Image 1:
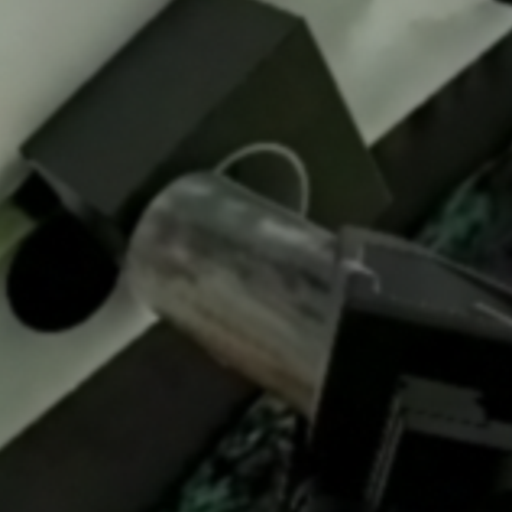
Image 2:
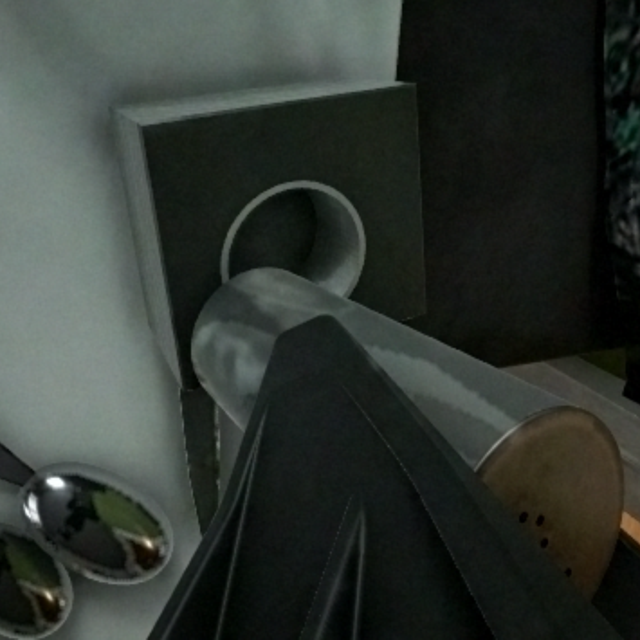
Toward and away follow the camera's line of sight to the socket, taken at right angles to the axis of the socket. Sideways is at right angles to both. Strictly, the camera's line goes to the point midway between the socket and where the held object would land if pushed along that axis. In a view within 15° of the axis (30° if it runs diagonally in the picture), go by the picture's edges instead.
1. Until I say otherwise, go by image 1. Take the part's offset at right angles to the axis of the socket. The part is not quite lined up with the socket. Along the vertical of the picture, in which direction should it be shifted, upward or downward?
Upward

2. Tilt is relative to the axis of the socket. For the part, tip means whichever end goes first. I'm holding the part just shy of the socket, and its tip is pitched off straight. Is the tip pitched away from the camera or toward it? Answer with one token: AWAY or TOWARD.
TOWARD

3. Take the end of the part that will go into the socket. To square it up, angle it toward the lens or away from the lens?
Away from the lens

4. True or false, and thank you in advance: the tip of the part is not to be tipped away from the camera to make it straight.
False

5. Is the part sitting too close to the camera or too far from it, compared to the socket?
Too close

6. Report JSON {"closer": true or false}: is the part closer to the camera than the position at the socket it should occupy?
{"closer": true}

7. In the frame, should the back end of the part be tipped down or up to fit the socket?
down

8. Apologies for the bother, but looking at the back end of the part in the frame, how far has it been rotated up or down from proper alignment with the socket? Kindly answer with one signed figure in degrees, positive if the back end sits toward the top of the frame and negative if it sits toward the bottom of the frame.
+3°

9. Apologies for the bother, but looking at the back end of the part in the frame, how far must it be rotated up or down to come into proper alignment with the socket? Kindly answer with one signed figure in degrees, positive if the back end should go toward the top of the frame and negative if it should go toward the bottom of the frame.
-3°
